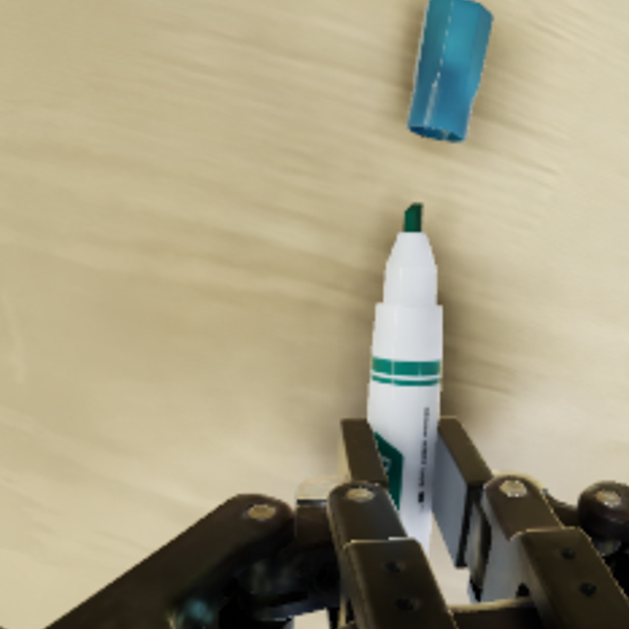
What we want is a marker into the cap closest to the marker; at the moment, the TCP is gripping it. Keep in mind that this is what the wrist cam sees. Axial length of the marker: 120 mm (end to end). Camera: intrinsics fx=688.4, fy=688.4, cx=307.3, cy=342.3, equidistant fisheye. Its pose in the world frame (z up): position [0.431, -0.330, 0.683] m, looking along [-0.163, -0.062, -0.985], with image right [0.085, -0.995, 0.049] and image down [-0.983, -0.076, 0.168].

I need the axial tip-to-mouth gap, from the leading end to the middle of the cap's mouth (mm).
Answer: 17 mm
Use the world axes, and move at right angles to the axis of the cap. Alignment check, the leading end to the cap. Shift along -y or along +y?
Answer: -y
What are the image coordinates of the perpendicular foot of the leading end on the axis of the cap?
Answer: (421, 203)
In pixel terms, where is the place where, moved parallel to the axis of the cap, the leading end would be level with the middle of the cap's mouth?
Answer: (428, 134)
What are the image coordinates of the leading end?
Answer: (415, 202)
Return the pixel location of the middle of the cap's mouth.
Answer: (435, 134)
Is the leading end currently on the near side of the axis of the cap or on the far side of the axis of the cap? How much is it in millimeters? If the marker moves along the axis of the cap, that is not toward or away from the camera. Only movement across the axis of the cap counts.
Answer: Unclear from this view: somewhere between 7 mm to the near side and 7 mm to the far side. A closer look or another angle would help.
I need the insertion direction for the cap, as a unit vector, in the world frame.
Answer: [0.99, -0.12, -0.01]
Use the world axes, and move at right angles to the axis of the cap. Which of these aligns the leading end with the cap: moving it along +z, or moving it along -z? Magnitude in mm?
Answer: Hard to tell from this view: somewhere between 7 mm -z and 4 mm +z. A closer look or another angle would help.
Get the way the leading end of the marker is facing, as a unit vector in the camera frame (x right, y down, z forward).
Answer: [0.04, -0.99, -0.12]
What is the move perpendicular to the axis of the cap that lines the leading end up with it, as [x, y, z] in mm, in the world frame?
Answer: [-0.1, -1.2, 2.1]
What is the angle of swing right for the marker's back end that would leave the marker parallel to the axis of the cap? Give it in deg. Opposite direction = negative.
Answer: -10
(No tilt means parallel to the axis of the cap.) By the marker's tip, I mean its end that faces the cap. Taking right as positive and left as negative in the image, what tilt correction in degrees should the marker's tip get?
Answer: 10°
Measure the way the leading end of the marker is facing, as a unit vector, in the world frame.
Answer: [1.00, 0.05, -0.05]
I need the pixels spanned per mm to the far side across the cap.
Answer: 0.8
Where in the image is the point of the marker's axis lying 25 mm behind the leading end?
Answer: (410, 306)
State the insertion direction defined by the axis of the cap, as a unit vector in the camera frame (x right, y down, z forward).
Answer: [0.20, -0.97, -0.14]
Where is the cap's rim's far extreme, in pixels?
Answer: (434, 139)
